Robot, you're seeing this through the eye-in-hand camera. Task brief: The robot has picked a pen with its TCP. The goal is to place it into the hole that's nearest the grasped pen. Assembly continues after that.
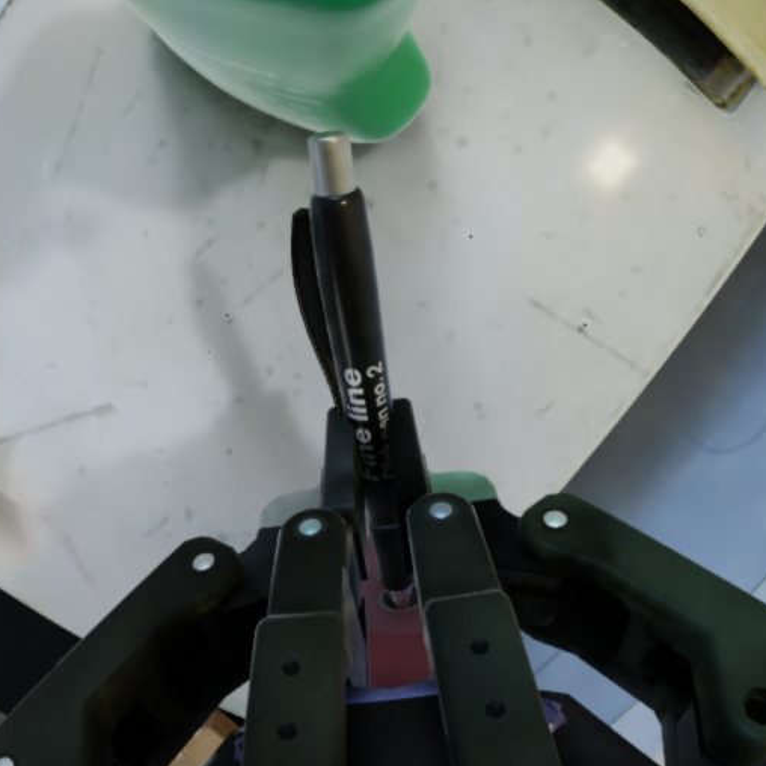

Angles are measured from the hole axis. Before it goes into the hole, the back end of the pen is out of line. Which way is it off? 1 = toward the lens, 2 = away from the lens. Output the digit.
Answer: 1
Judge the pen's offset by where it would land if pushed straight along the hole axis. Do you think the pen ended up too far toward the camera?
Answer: Yes
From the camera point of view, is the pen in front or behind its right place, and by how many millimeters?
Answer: In front, 6.1 mm
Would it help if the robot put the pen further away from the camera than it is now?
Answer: Yes
